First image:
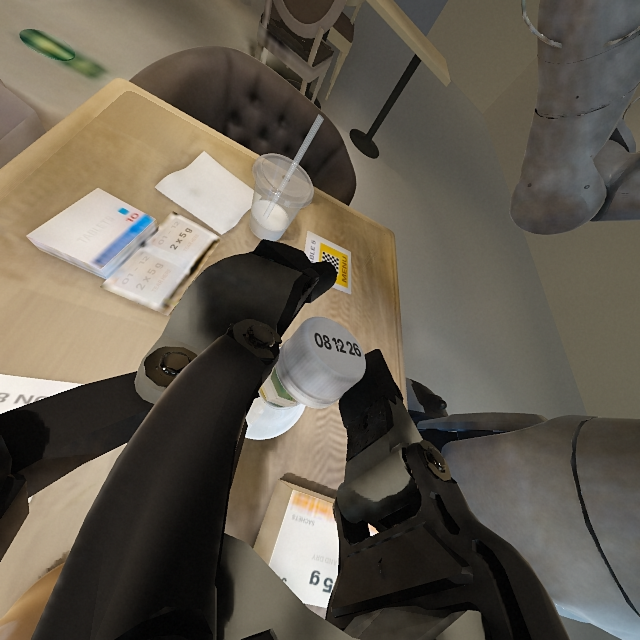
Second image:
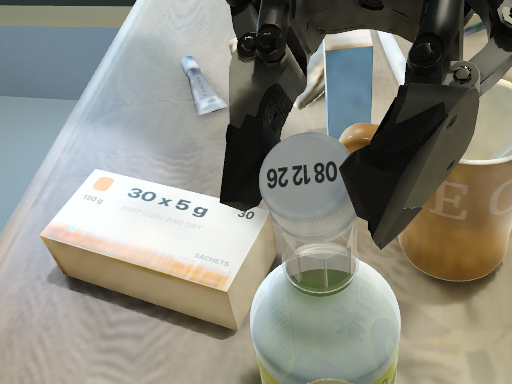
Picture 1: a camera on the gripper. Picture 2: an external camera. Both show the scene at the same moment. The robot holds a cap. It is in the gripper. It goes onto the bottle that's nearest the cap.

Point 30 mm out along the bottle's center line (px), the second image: (314, 168)
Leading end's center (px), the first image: (308, 373)

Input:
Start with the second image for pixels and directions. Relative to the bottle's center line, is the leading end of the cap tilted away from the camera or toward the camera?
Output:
Away
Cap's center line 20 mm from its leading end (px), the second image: (305, 175)
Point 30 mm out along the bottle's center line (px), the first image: (323, 365)
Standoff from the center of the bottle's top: 15 mm

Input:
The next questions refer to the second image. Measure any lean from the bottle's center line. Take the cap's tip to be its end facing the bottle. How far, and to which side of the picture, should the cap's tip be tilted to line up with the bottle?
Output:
8° to the left

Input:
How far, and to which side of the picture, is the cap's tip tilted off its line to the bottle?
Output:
8° to the right
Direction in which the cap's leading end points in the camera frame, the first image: [-0.53, 0.65, 0.55]
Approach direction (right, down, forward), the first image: [-0.46, 0.35, 0.82]
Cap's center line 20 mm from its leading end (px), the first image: (334, 345)
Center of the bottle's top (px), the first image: (294, 376)
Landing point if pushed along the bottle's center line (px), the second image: (318, 228)
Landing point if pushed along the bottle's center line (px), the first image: (295, 377)
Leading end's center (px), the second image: (316, 198)
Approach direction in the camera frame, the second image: [0.12, 0.70, 0.71]
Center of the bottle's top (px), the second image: (319, 229)
